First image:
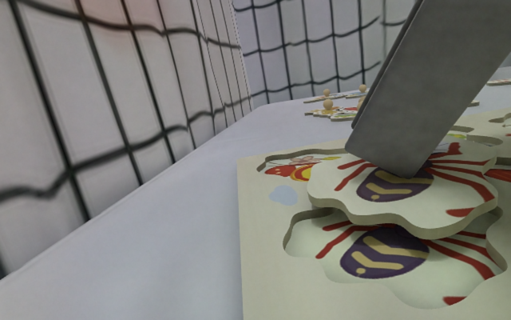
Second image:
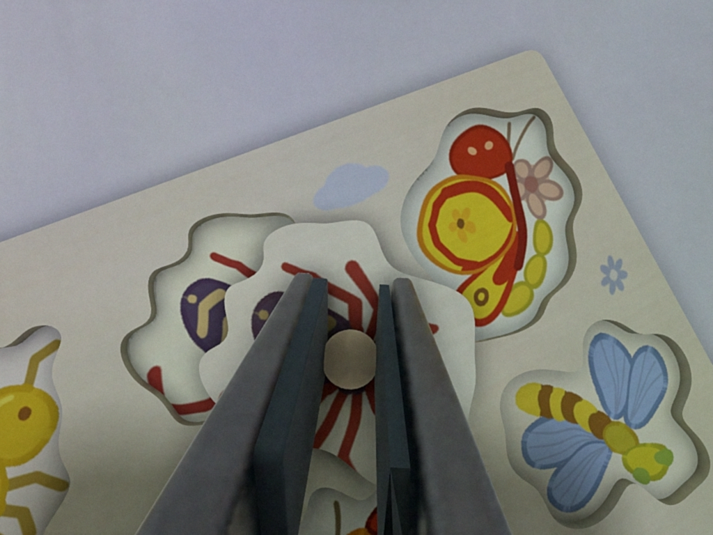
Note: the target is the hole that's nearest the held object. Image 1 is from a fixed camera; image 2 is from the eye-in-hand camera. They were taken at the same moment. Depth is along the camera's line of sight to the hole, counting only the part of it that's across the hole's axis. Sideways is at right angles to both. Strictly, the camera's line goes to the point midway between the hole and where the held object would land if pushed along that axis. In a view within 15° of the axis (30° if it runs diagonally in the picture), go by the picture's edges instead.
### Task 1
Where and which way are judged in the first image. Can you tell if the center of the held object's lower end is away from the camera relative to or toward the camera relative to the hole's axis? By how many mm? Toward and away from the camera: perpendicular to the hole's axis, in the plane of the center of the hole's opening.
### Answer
Away, 20.1 mm

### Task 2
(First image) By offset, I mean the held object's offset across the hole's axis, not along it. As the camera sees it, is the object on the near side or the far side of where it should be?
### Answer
the far side

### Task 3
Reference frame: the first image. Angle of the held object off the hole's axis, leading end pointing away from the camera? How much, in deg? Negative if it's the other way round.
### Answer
7.9

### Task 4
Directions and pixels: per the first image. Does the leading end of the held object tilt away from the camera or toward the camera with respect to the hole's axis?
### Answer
Away
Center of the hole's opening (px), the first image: (390, 224)
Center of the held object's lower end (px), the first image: (401, 176)
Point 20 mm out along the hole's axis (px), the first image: (387, 161)
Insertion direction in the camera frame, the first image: [0.17, 0.95, 0.26]
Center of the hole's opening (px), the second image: (261, 330)
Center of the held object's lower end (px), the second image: (340, 349)
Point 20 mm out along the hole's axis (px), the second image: (249, 333)
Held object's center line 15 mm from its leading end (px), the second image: (337, 356)
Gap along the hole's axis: 7.6 mm
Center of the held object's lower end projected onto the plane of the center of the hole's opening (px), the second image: (338, 347)
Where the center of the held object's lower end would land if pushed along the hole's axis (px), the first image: (402, 196)

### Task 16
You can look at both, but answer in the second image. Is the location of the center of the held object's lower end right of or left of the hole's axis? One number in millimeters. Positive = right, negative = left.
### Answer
20.0

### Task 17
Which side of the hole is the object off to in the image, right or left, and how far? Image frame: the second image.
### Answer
Right, 20.0 mm
